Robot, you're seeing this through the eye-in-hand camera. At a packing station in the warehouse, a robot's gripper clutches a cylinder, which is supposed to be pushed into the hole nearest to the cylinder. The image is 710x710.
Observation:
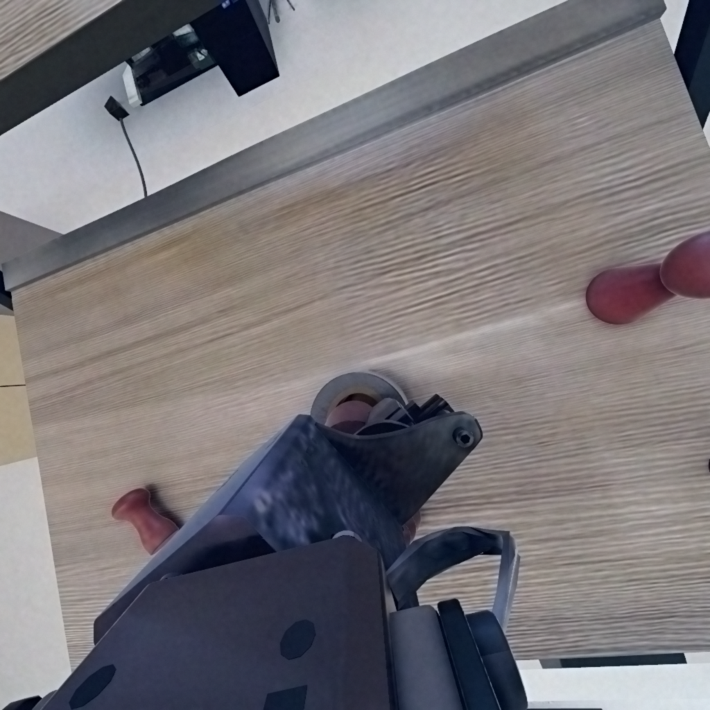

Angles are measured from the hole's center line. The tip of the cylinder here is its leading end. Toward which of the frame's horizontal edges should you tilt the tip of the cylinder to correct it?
Toward the bottom edge
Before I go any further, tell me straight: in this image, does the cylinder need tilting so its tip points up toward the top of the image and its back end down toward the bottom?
No
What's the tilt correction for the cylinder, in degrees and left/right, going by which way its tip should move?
10° right
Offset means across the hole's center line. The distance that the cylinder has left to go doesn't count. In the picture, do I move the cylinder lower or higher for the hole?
Move it higher in the picture.
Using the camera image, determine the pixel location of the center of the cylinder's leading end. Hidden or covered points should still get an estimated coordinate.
(353, 432)
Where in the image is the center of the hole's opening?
(357, 423)
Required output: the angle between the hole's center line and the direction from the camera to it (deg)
17
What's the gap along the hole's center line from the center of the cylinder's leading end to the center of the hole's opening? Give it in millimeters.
15.0 mm
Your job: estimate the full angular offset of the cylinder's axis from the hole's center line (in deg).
12
